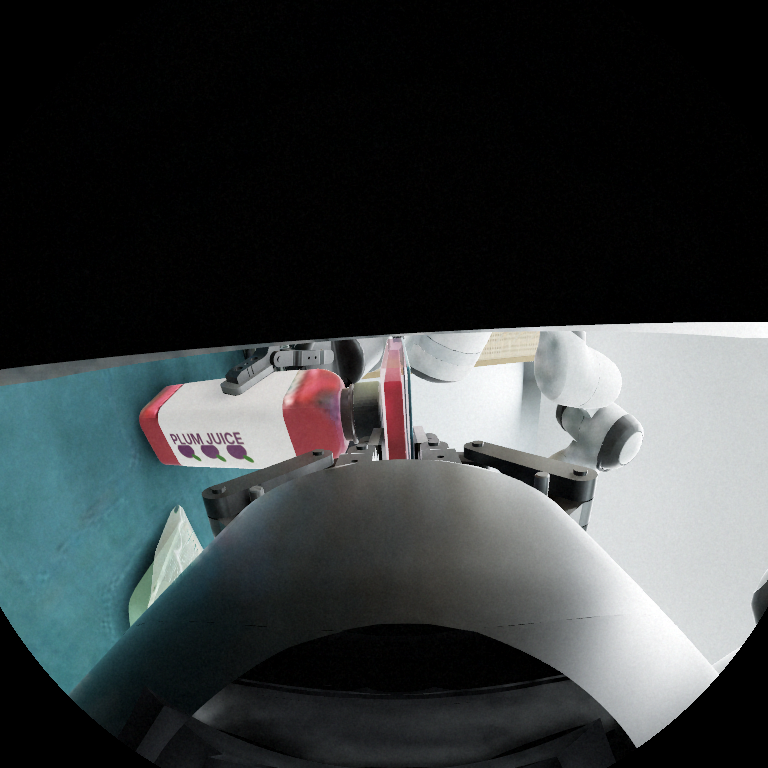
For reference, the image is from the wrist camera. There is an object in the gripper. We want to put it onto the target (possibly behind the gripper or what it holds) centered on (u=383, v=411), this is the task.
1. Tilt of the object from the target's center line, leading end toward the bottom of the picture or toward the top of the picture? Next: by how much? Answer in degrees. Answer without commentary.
1° up
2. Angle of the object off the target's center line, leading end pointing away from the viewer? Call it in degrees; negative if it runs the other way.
0
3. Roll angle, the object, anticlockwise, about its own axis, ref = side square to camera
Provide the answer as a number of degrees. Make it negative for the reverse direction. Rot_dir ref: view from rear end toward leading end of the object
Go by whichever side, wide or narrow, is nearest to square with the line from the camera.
20
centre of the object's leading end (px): (388, 411)
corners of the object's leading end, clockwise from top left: (387, 338), (393, 431), (391, 522), (379, 369)
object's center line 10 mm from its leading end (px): (403, 410)
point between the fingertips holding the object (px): (398, 447)
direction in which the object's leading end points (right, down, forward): [-1.00, 0.06, 0.05]
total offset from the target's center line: 0 mm
